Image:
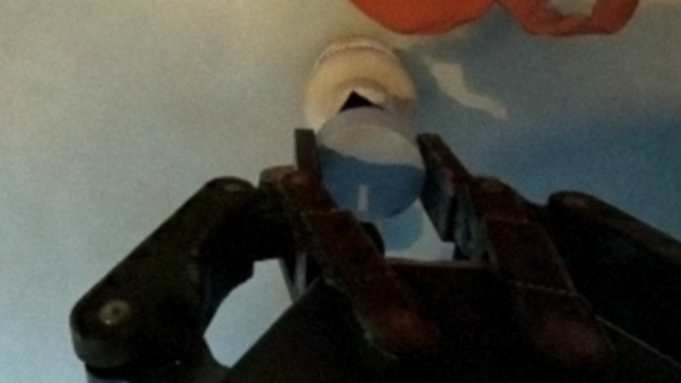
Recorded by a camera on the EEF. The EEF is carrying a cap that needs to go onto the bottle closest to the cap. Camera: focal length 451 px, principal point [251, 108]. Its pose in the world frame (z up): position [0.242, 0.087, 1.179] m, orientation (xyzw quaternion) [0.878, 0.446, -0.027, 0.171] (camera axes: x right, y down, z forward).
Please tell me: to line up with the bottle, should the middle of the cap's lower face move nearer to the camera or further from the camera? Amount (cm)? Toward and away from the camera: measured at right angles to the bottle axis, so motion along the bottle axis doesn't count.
nearer, 0.2 cm
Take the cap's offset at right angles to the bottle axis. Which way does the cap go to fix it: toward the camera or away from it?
Toward the camera, 2 mm.
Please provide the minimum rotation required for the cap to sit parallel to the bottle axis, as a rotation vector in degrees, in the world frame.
[-3, -8, 0]
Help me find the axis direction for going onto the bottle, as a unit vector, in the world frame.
[0.00, 0.00, -1.00]
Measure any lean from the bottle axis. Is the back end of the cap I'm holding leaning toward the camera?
No.
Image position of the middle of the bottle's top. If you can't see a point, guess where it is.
[360, 121]
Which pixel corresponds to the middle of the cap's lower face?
[363, 154]
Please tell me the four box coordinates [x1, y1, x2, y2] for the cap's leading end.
[311, 107, 418, 197]
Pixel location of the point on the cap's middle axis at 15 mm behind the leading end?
[366, 176]
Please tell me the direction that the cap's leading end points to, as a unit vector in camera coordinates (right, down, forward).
[0.16, -0.41, 0.90]
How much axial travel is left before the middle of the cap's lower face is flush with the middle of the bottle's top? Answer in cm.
Hard to tell at this size: about 2.3 to 4.5 cm. A closer look would settle it.
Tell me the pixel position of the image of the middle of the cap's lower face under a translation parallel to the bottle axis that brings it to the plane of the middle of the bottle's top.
[361, 126]
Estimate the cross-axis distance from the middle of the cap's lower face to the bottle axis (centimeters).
0.2 cm
